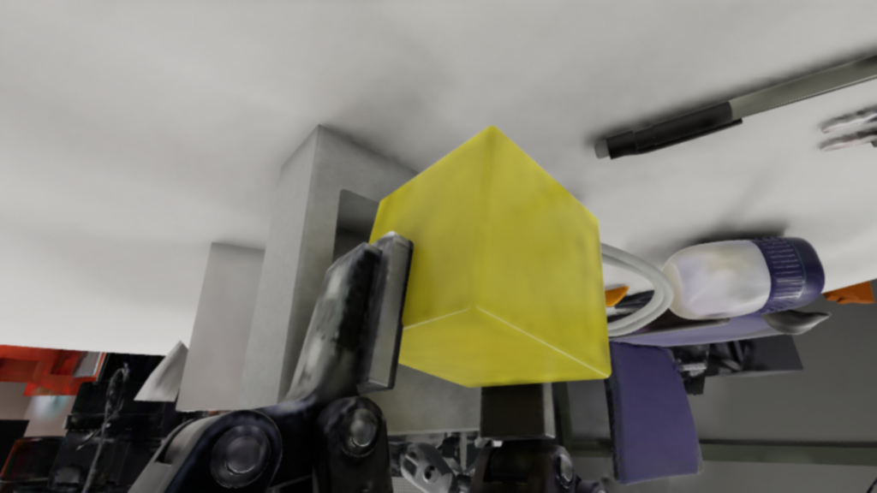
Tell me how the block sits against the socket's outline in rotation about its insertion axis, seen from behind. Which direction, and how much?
Clockwise, 12 degrees

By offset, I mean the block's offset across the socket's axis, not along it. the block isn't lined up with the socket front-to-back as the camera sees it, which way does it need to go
back, away from the camera

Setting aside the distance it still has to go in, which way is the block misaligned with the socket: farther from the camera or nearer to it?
Nearer

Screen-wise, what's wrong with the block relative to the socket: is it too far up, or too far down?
It's too far down on the screen.

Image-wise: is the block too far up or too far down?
Too far down
